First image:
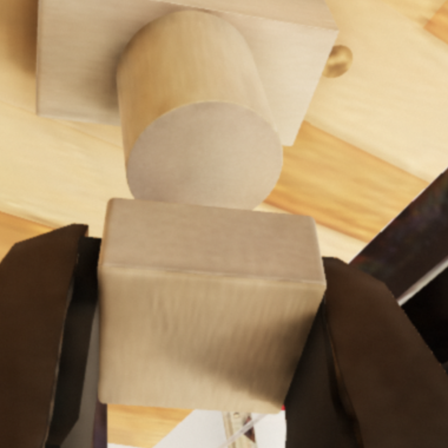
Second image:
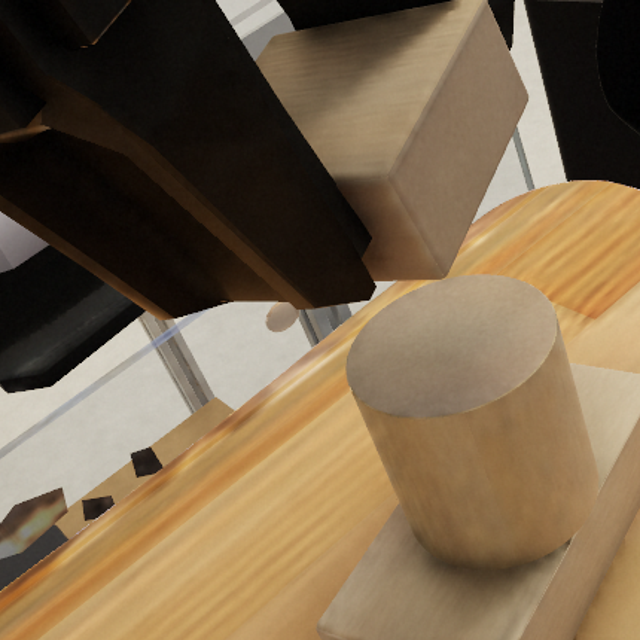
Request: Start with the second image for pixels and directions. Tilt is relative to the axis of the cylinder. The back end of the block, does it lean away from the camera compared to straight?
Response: No

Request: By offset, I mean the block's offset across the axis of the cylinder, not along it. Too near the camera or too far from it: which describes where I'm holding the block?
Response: Too near the camera.

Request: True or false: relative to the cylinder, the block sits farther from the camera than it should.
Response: False

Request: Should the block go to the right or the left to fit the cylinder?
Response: It should go to the right.

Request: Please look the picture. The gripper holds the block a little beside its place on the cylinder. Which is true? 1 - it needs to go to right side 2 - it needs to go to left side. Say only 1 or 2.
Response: 1

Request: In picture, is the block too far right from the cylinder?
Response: No

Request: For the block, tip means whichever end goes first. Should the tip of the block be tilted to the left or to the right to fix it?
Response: The tip should be tilted to the left.

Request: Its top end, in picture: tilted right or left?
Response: left
